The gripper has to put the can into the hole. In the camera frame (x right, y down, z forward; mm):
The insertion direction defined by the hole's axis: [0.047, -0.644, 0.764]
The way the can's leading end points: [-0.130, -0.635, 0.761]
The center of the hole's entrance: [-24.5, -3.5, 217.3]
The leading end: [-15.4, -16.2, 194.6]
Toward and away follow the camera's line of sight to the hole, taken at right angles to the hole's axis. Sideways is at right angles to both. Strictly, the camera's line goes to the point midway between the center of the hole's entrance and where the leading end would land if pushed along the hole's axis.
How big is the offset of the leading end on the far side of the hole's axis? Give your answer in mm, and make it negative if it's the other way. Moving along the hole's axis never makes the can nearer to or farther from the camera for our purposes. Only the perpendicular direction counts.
-25.8

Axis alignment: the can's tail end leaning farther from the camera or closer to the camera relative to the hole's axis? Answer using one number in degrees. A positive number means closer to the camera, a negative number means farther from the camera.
+3

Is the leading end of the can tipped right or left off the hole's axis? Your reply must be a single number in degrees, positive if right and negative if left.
-10

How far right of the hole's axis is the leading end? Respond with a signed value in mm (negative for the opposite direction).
+4.0
